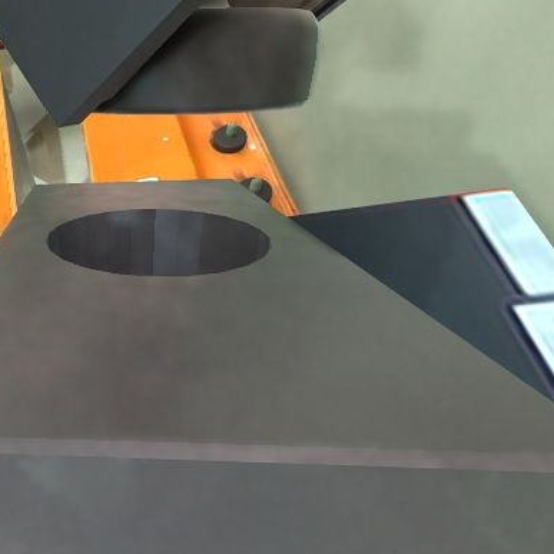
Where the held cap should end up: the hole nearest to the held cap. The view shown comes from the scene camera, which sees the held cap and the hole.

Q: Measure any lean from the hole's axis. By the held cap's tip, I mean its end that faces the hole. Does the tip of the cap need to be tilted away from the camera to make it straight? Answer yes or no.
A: no
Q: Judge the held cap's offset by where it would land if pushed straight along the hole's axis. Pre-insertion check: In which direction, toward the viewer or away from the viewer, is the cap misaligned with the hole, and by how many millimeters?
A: Toward the viewer, 1.7 mm
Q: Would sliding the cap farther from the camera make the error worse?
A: No
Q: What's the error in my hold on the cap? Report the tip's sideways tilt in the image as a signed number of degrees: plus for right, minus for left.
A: -2°
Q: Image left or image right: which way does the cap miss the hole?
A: Image right
